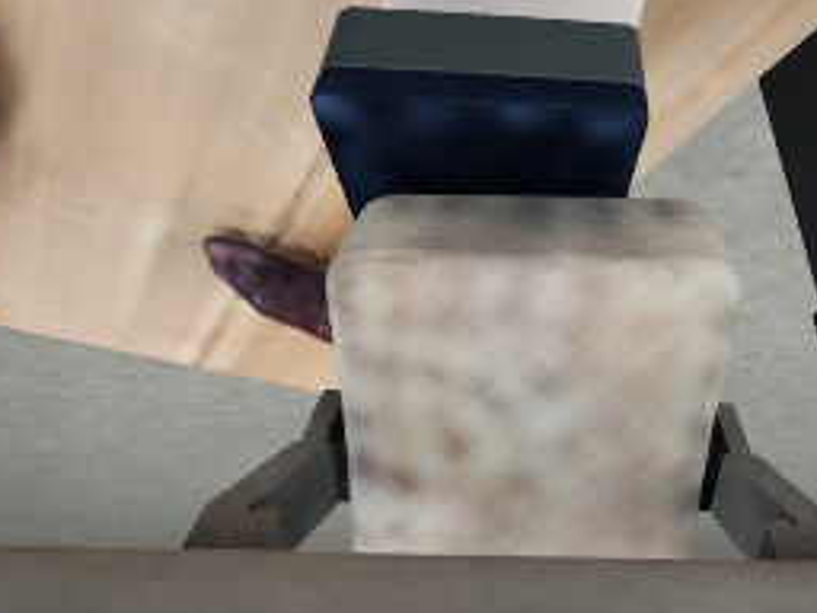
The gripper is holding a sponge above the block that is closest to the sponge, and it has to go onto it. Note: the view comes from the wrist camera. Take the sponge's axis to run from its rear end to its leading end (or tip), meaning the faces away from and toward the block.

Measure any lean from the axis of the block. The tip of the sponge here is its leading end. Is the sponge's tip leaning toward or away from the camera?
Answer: It's leaning away from the camera.

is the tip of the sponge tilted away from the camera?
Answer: yes

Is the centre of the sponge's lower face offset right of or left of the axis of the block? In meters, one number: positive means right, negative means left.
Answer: +0.010

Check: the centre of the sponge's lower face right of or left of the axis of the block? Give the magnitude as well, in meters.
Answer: Right, 0.010 m

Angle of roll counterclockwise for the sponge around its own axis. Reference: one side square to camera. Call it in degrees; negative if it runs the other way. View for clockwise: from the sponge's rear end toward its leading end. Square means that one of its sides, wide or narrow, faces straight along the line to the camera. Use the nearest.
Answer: 0

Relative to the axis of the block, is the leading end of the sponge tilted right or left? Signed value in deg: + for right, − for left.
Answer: +1

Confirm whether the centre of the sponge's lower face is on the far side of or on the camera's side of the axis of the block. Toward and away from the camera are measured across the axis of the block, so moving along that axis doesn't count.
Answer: Far side

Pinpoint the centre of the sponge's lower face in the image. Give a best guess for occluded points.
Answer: [528, 412]

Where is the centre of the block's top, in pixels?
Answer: [493, 284]

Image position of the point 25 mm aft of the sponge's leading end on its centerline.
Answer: [525, 499]

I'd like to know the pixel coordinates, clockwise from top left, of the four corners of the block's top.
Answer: [304, 95], [653, 108], [593, 384], [403, 381]

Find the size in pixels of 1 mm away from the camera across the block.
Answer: 2.0

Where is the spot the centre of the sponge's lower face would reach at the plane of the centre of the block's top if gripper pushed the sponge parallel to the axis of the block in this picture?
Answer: [531, 304]

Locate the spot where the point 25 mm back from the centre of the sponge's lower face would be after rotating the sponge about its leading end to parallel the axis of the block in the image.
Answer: [525, 526]

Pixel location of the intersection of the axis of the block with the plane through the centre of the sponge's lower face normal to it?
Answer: [485, 396]
